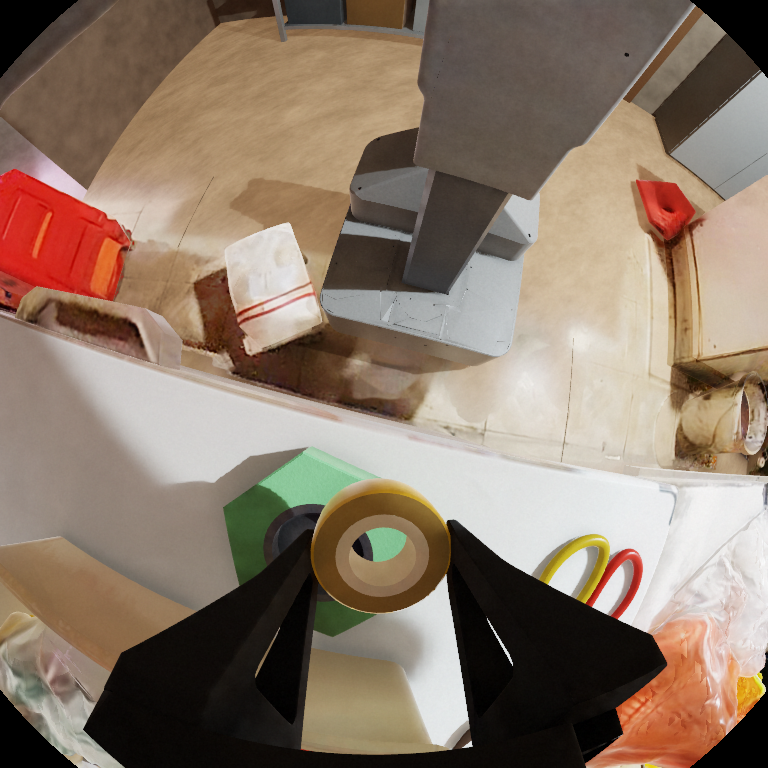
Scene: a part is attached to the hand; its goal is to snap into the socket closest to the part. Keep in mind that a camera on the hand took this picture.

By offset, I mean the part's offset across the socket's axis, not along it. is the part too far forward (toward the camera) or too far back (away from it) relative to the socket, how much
too far forward, 32 mm
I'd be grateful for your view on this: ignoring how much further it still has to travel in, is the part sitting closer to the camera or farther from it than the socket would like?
closer
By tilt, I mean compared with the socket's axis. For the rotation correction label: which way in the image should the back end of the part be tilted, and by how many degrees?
Left, 3°
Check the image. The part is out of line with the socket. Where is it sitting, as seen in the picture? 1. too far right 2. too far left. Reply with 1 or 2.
1
